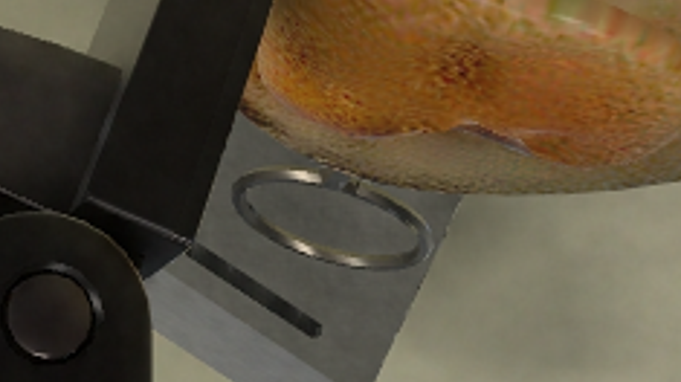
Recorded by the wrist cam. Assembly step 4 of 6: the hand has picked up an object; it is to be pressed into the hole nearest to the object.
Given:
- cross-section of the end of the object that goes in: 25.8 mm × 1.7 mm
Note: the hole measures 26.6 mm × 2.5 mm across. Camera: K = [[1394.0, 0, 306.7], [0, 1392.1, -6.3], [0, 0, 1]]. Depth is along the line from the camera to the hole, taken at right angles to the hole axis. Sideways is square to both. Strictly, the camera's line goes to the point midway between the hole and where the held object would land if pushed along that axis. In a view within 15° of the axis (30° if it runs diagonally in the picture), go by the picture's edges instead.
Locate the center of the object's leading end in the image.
(293, 245)

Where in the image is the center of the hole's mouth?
(242, 282)

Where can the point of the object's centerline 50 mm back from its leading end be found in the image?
(469, 125)

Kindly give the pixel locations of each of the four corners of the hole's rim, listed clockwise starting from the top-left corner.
(167, 222), (325, 326), (317, 342), (158, 237)

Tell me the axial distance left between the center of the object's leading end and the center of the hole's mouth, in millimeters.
13 mm

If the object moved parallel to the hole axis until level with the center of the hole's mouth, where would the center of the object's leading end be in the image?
(260, 266)

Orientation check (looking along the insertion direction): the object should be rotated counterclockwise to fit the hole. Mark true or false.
False

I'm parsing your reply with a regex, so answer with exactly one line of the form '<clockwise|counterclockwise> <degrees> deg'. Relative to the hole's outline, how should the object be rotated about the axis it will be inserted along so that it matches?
clockwise 11 deg

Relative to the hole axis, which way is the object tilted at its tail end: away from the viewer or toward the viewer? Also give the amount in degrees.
away, 1°

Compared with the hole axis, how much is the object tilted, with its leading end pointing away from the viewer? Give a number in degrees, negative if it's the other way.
-1

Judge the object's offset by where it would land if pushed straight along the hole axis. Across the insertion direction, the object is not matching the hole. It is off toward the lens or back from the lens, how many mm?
Back from the lens, 3 mm.

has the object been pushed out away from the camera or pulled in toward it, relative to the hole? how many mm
pushed out away from the camera, 3 mm

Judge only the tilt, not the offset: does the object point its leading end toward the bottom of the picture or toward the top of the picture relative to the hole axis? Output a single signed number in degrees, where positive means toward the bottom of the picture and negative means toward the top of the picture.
1
